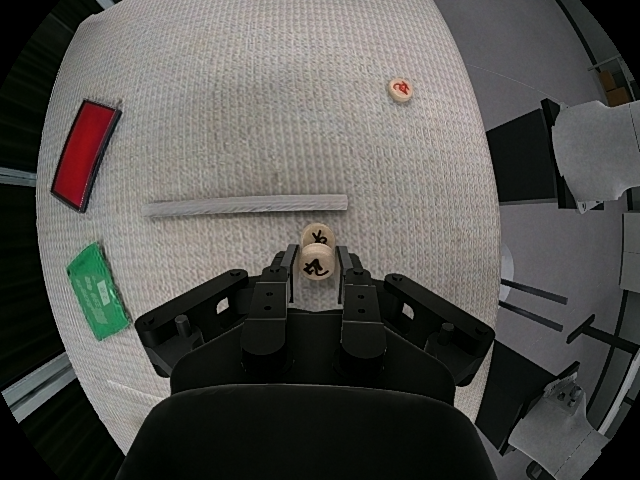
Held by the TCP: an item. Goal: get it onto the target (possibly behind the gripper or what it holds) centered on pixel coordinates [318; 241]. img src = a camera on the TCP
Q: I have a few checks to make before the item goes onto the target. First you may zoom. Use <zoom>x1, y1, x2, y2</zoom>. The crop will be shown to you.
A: <zoom>270, 190, 380, 300</zoom>
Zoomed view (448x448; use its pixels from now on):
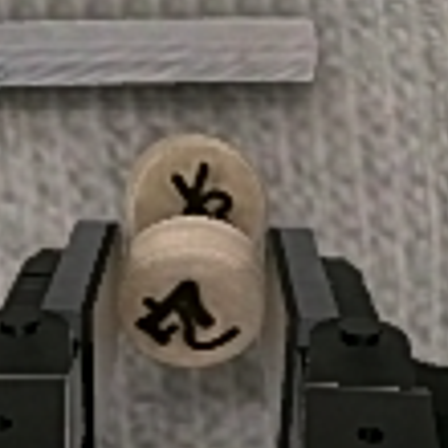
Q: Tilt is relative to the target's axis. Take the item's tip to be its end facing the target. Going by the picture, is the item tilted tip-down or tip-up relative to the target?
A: tip-up
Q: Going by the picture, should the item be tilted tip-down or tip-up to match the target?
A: tip-down
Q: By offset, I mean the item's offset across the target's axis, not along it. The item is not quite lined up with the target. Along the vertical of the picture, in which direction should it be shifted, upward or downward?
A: Upward
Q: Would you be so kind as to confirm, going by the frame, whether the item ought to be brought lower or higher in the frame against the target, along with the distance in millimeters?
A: Higher, 9.8 mm
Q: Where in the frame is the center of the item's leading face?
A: (192, 272)
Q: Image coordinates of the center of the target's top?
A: (199, 209)
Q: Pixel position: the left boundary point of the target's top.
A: (131, 209)
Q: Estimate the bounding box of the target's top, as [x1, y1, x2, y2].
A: [131, 142, 264, 275]
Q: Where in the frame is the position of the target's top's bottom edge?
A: (199, 276)
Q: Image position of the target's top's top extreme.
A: (198, 141)
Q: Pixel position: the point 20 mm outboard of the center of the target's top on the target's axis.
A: (208, 219)
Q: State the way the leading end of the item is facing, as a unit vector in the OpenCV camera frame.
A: [0.00, -0.53, 0.85]
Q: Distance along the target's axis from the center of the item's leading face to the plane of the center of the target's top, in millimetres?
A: Hard to tell when looking along the axis: roughly 0 to 17 mm. A side view would help.
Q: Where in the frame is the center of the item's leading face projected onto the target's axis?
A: (203, 213)
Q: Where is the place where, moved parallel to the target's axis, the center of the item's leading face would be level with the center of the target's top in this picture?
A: (188, 265)
